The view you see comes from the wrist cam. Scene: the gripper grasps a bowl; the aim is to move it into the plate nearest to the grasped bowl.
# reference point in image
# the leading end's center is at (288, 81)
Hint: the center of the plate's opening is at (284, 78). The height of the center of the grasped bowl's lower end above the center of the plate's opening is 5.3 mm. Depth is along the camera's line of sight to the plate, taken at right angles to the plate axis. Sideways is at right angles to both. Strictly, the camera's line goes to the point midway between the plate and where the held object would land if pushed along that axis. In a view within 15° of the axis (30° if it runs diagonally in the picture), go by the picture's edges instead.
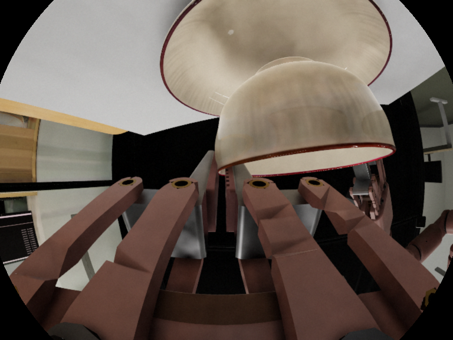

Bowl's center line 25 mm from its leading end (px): (296, 109)
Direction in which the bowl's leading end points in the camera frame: [-0.07, -0.99, 0.13]
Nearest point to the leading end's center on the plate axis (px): (286, 84)
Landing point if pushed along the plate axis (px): (287, 75)
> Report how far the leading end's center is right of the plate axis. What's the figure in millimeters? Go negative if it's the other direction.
+3
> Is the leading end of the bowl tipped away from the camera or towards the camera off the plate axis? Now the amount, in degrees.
5.0° away
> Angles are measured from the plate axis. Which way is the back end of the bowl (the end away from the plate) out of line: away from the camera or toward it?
Toward it
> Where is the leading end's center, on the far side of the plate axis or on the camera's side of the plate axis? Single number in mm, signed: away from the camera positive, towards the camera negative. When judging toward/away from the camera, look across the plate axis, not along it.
-4
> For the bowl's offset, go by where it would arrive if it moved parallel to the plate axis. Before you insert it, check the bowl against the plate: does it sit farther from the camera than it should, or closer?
Closer
